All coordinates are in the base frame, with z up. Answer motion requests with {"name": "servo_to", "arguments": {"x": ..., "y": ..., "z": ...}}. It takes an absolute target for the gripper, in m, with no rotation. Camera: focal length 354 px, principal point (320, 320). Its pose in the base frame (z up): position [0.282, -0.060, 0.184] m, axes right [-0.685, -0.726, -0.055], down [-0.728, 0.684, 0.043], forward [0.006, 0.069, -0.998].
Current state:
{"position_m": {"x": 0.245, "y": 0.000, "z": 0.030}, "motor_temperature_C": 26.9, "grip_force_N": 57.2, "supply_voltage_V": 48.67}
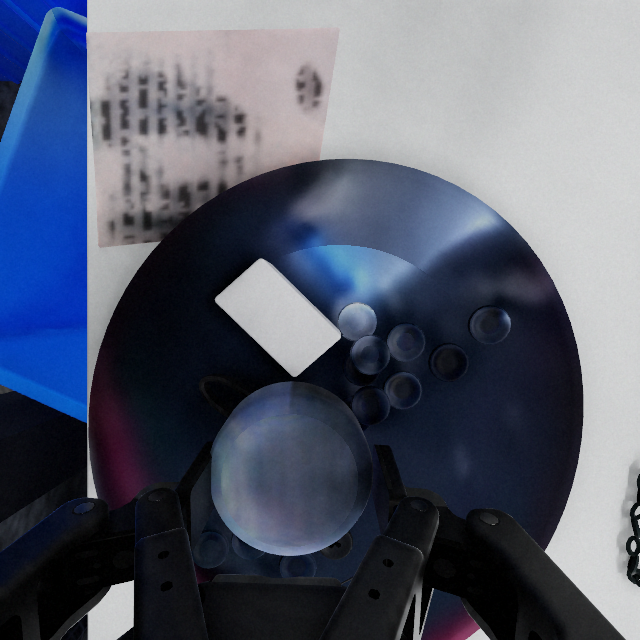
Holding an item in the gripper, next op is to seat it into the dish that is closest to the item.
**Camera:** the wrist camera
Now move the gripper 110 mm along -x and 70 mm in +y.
{"name": "servo_to", "arguments": {"x": 0.135, "y": 0.070, "z": 0.030}}
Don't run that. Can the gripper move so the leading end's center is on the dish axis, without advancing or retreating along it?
{"name": "servo_to", "arguments": {"x": 0.239, "y": -0.016, "z": 0.030}}
